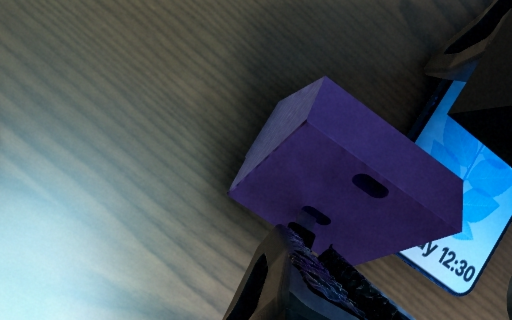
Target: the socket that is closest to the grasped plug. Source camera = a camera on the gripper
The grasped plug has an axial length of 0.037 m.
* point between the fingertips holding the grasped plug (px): (295, 249)

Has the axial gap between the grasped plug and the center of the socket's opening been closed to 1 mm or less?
yes
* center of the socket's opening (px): (316, 215)
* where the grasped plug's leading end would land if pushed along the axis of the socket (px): (308, 213)

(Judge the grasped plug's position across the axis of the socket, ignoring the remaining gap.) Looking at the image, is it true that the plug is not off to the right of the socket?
Yes
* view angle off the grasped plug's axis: 67°

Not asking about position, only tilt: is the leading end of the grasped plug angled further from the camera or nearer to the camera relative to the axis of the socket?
nearer

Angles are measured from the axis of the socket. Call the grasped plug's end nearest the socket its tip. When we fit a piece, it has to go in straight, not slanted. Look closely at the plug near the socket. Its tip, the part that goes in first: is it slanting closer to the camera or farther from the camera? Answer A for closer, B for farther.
A
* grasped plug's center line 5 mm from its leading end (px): (303, 225)
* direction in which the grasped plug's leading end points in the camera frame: [0.40, -0.79, 0.46]
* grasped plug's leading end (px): (308, 214)

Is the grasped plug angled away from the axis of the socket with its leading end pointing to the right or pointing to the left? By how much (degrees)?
right, 2°
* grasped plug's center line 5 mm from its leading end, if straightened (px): (304, 224)
